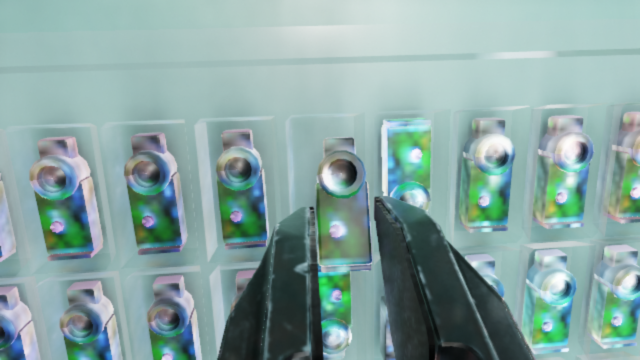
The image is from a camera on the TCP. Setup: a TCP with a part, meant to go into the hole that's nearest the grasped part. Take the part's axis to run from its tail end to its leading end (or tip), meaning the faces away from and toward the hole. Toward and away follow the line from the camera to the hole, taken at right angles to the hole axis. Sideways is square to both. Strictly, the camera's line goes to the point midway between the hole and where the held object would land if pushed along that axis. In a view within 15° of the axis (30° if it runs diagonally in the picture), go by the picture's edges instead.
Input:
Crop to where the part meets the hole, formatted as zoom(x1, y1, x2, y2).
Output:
zoom(130, 40, 440, 350)
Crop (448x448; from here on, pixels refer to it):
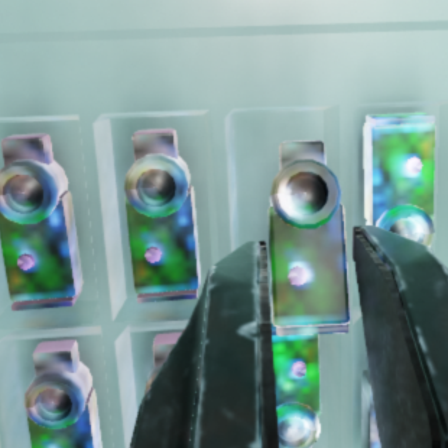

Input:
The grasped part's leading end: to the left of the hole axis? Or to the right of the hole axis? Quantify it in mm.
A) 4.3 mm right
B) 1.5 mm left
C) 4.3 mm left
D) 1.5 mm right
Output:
D

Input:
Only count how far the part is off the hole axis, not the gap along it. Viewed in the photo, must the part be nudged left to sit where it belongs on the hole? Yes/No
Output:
Yes

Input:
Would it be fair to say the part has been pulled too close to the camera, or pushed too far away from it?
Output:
pushed

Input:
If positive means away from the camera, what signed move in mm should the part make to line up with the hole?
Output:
-2.8 mm

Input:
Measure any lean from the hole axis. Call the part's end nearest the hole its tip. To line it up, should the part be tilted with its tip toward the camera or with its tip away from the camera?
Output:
Tilt it 22° with its tip toward the camera.

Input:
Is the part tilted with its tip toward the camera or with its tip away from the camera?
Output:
It's tilted 22° with its tip away from the camera.

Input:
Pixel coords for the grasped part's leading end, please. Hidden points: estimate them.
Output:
(305, 237)

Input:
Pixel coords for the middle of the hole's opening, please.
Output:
(285, 212)

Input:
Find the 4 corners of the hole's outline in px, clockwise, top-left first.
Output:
(224, 108), (339, 104), (340, 307), (234, 314)

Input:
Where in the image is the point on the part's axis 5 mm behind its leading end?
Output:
(306, 234)

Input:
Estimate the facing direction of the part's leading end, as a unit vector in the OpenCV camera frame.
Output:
[-0.01, 0.15, 0.99]

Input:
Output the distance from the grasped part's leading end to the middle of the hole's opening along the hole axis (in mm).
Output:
10.4

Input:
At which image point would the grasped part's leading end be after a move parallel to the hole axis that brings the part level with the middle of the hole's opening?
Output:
(297, 222)
